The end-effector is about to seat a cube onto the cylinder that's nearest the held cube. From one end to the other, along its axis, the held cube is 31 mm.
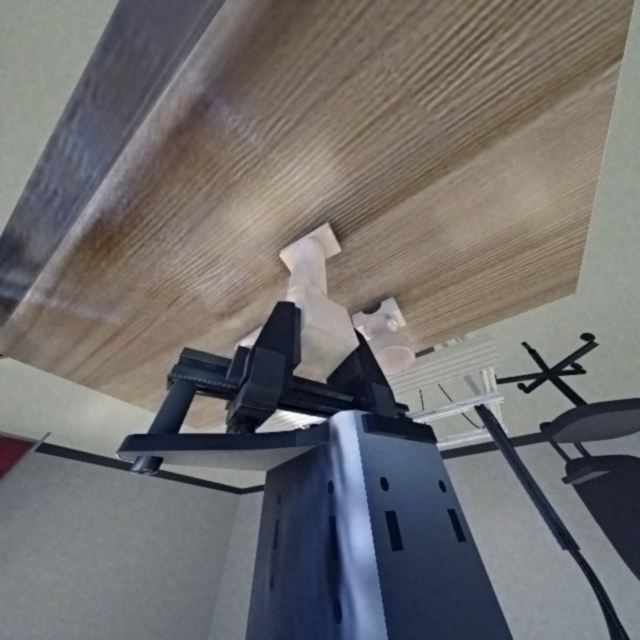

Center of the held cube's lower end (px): (313,316)
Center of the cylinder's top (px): (306,302)
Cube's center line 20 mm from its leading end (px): (316,339)
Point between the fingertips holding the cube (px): (314,325)
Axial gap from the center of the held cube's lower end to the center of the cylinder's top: 23 mm
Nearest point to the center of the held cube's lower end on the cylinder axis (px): (305,323)
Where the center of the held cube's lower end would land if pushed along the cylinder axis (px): (313,295)
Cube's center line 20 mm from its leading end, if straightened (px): (312,340)
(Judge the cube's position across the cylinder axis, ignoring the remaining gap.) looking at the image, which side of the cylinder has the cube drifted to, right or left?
right
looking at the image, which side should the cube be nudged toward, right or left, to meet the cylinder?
left
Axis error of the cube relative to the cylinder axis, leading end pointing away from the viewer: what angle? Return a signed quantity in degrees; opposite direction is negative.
+2
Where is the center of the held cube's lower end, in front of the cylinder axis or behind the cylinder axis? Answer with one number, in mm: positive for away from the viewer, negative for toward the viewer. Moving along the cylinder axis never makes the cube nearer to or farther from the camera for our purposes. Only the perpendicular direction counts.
-6
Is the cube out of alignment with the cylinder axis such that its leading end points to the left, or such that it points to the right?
Left
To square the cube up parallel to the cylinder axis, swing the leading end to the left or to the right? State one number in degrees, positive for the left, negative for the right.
-5
